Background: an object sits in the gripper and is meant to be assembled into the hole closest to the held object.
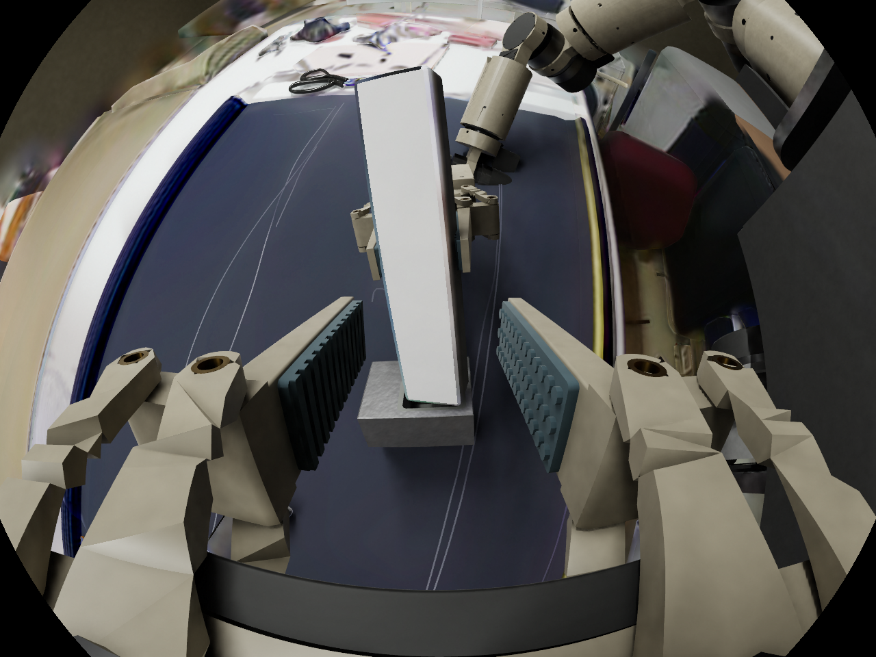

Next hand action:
Swing the object's back end 5° to the near side, pivoting on its leading end. Turn it 13° counterclockwise, as seen from its back end. Move the object 4.6 mm left and 4.0 mm to the far side. Then guide it straight in.
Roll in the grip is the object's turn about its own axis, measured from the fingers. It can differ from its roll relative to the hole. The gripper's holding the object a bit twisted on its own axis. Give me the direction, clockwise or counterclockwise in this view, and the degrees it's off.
Clockwise, 12°
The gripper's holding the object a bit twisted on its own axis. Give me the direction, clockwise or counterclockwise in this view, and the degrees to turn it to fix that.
Counterclockwise, 12°
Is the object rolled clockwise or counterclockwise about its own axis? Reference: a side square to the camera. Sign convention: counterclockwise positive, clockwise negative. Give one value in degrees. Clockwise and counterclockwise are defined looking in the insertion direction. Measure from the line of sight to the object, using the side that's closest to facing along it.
-20
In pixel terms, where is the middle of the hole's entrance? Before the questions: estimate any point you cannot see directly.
[431, 393]
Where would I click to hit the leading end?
[438, 392]
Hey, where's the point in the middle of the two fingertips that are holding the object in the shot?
[418, 259]
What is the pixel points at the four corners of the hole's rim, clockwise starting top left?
[405, 381], [459, 378], [460, 406], [402, 408]
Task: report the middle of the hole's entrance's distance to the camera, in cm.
24.6 cm
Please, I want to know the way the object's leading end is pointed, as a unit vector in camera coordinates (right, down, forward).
[0.10, 0.87, 0.48]
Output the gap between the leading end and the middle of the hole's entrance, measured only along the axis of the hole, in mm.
4.2 mm
